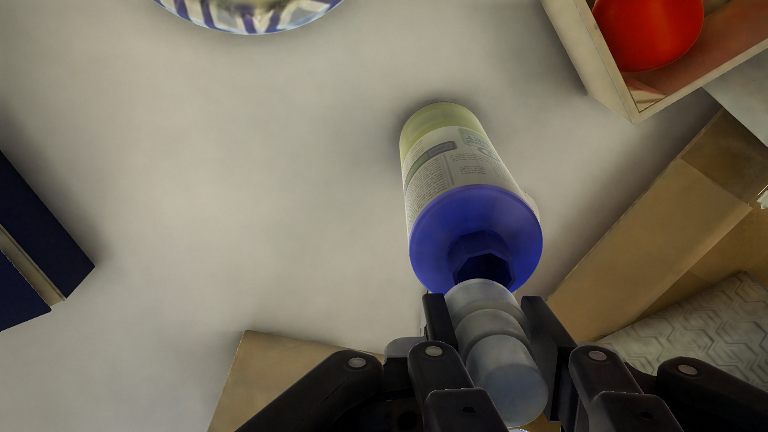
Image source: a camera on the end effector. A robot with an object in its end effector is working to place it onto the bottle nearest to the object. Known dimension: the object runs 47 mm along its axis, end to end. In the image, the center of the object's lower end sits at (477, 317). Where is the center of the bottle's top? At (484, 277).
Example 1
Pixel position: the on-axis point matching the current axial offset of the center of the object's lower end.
(490, 297)
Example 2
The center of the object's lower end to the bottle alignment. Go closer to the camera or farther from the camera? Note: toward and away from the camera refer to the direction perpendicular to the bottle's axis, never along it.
closer
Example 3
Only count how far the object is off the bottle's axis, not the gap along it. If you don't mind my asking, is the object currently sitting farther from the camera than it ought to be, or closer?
farther
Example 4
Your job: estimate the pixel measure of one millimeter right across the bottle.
2.9
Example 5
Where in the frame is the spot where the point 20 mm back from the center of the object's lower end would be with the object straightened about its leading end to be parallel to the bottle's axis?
(488, 359)
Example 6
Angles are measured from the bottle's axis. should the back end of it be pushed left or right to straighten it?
left
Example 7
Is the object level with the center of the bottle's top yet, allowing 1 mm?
no
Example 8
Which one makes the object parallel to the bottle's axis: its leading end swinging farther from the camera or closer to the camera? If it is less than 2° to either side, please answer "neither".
closer
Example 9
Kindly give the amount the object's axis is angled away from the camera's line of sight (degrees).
25
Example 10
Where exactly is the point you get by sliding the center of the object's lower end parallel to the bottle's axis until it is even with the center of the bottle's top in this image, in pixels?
(471, 296)
